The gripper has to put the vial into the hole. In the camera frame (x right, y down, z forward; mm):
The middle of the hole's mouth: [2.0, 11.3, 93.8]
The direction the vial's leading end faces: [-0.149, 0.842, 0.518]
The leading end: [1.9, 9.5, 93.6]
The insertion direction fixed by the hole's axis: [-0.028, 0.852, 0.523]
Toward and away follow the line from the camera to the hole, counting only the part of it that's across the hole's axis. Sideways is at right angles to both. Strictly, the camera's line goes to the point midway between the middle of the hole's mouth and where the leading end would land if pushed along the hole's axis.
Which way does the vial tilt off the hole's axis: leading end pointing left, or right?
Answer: Left

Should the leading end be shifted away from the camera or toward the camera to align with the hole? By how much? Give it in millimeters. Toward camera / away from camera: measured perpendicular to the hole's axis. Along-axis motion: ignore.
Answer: 0.7 mm toward

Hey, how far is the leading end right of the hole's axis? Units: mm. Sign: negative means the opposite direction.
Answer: -0.2
